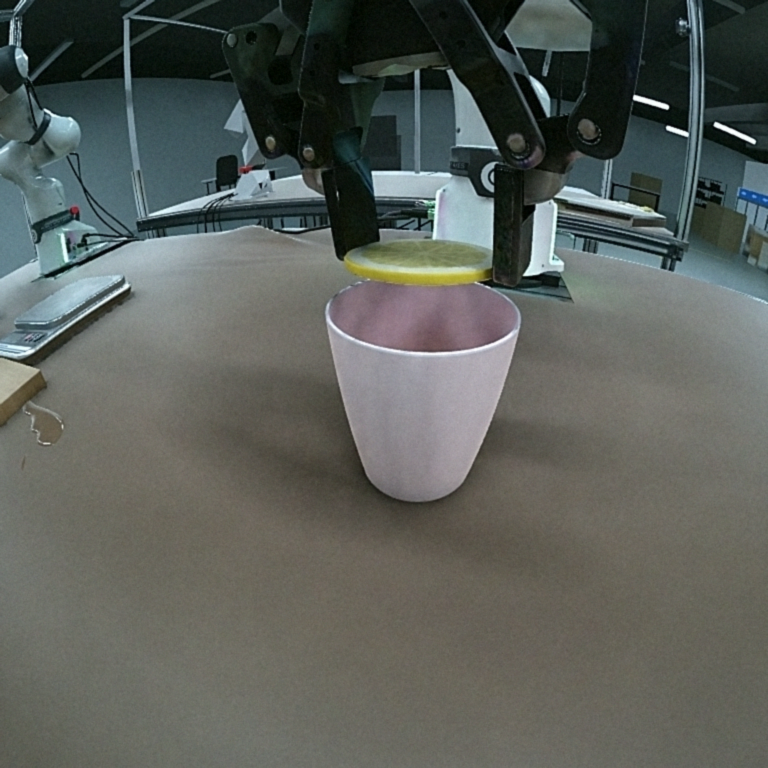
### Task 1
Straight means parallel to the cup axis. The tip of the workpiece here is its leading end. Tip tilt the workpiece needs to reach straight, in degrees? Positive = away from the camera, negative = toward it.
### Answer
+3°
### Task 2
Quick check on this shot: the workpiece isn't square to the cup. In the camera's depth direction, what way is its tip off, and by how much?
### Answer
Toward the camera, 3°
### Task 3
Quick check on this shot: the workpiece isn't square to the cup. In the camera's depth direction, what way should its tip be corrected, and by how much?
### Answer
Away from the camera, 3°
